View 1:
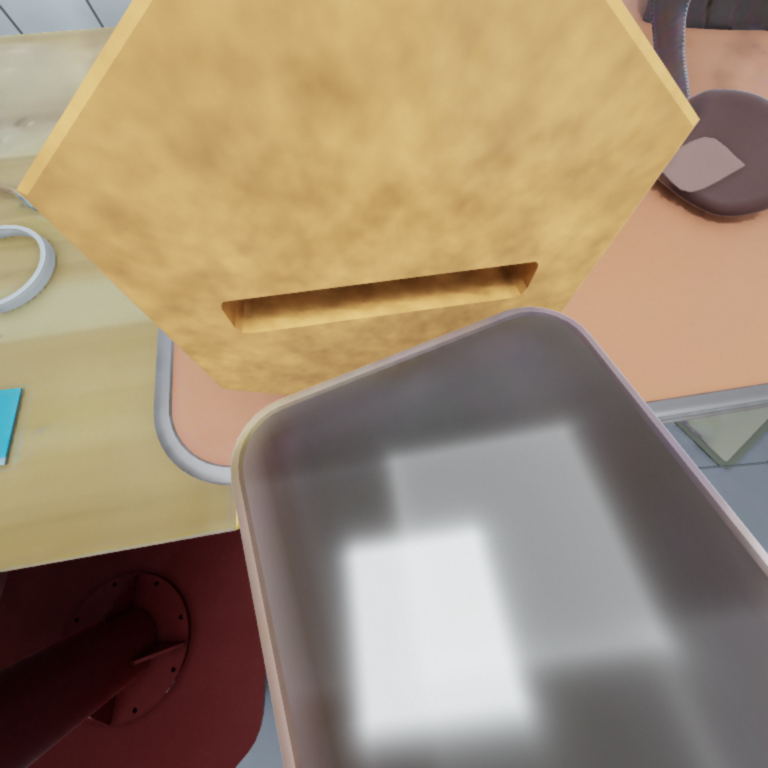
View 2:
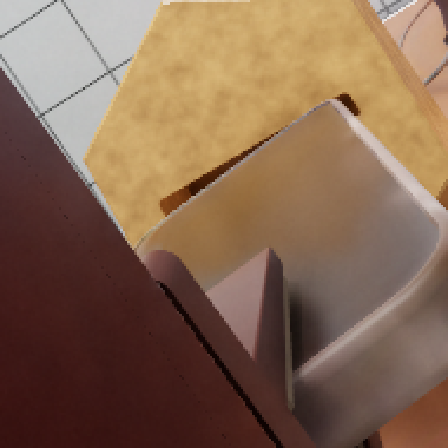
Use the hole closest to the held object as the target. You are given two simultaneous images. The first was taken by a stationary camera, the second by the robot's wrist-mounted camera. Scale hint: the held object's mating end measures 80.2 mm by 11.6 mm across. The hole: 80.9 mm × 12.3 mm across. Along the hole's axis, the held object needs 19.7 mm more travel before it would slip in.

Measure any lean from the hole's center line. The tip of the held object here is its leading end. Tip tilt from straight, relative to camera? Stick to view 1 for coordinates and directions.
6° toward the camera.

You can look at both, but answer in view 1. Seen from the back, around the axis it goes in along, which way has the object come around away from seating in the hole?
Counterclockwise

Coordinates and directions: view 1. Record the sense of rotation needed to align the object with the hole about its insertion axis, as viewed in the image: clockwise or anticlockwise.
clockwise

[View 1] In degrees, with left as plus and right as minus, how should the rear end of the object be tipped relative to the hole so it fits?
+12°

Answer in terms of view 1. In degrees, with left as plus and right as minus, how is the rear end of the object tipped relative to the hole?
-12°
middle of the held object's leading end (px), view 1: x=396, y=361
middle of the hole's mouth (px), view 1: x=384, y=299
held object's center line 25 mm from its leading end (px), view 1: x=443, y=462
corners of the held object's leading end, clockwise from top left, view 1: x=250, y=406, x=528, y=297, x=513, y=325, x=272, y=420
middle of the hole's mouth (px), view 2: x=258, y=163
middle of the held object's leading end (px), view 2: x=244, y=179
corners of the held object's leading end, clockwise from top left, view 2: x=153, y=225, x=314, y=105, x=334, y=132, x=173, y=252
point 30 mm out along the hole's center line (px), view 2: x=237, y=186
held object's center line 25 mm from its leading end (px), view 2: x=243, y=197
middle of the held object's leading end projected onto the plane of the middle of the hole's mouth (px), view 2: x=257, y=164
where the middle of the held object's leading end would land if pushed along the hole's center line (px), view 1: x=383, y=299

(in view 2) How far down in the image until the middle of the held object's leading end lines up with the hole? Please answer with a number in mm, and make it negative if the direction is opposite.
-0.3
